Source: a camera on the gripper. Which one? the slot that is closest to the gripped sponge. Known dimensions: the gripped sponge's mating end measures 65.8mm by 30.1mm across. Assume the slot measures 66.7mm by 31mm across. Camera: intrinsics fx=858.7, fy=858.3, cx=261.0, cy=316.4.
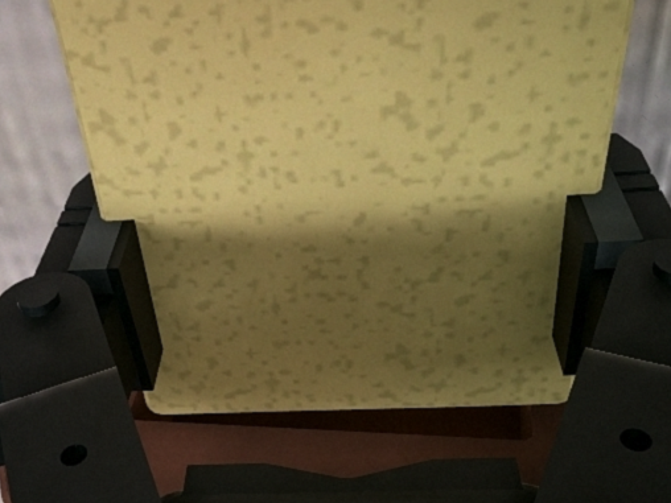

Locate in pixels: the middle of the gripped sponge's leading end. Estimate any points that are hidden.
[352, 353]

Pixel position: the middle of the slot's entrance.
[330, 363]

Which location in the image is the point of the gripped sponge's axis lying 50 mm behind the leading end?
[335, 60]

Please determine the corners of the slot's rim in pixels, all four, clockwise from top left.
[171, 303], [525, 310], [534, 440], [124, 419]

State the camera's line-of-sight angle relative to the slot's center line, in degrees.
47°

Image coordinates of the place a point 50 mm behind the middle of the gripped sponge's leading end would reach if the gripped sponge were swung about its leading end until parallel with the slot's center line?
[330, 73]

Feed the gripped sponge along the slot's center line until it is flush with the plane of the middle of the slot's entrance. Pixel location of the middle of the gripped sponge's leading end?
[354, 374]

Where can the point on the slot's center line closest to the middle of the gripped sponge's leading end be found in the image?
[328, 343]

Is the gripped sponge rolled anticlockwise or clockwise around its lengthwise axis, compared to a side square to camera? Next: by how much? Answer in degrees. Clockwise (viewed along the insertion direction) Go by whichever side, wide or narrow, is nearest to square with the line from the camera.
Clockwise, 2°

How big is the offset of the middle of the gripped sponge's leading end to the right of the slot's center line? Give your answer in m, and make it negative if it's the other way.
0.004

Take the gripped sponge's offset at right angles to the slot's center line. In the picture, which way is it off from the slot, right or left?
right

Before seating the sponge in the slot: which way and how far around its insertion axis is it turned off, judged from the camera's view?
counterclockwise 6°

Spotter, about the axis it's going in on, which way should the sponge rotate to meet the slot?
Clockwise

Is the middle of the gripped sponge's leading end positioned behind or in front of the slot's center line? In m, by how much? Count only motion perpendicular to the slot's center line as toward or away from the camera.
In front, 0.003 m

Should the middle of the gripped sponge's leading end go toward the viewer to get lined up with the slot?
No

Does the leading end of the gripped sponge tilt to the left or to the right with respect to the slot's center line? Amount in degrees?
Left, 1°

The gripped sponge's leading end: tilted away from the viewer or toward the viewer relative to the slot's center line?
Toward

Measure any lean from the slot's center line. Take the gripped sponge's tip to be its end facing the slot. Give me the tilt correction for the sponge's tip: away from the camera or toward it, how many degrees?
Away from the camera, 5°
